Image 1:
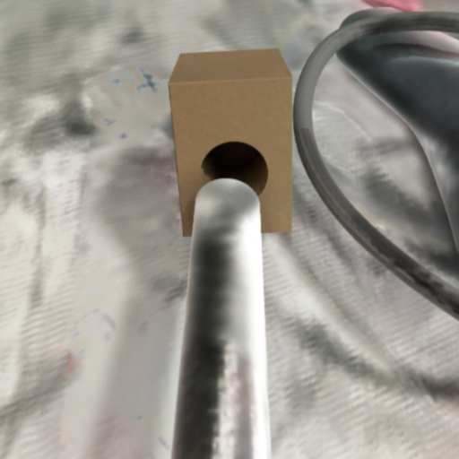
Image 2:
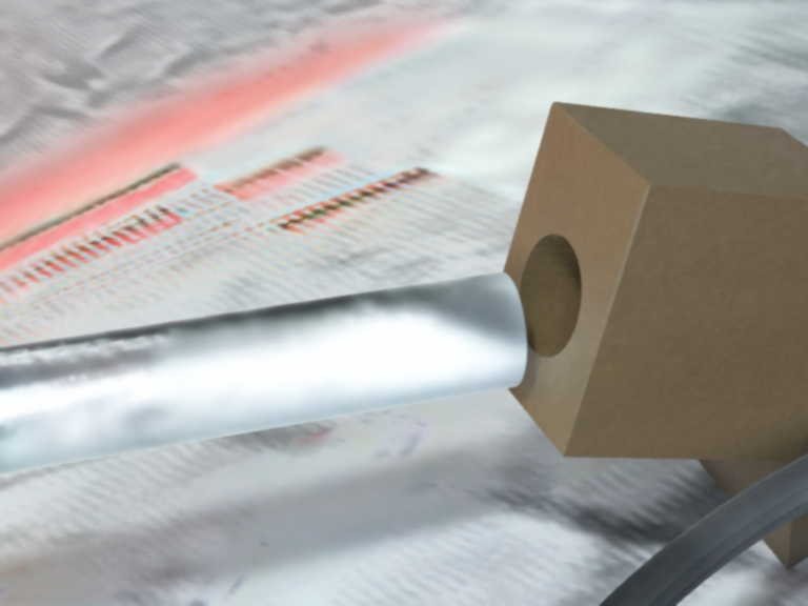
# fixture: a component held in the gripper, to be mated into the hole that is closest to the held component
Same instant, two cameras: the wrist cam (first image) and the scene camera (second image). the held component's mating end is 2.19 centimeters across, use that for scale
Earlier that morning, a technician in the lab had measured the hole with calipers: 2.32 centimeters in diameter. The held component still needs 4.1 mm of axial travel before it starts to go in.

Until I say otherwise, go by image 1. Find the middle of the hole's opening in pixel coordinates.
[234, 174]
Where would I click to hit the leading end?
[227, 203]
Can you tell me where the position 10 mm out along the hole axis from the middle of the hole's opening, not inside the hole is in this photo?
[234, 186]
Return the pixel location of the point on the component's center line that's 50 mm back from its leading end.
[224, 318]
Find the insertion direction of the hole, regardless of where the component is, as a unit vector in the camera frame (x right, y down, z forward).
[-0.01, -0.46, 0.89]
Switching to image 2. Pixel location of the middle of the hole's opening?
[549, 295]
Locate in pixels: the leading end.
[512, 328]
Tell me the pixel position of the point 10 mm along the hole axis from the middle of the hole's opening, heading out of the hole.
[502, 293]
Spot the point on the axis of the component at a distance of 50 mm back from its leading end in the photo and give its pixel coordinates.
[255, 369]
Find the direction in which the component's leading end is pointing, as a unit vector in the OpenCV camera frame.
[0.94, -0.14, 0.29]
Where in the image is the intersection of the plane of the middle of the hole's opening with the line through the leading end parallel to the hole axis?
[531, 329]
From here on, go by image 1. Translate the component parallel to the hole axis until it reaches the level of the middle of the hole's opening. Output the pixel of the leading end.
[227, 198]
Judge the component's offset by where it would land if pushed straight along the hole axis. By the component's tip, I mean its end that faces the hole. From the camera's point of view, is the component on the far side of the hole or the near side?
The far side
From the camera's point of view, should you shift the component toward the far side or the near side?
The near side
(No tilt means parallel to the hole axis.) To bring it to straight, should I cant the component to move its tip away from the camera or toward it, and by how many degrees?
Tip away from the camera, 14°
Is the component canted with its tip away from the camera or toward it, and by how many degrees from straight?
Tip toward the camera, 14°
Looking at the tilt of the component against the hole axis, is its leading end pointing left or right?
Right
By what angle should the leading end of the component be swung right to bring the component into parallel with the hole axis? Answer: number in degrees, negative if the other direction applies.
-2
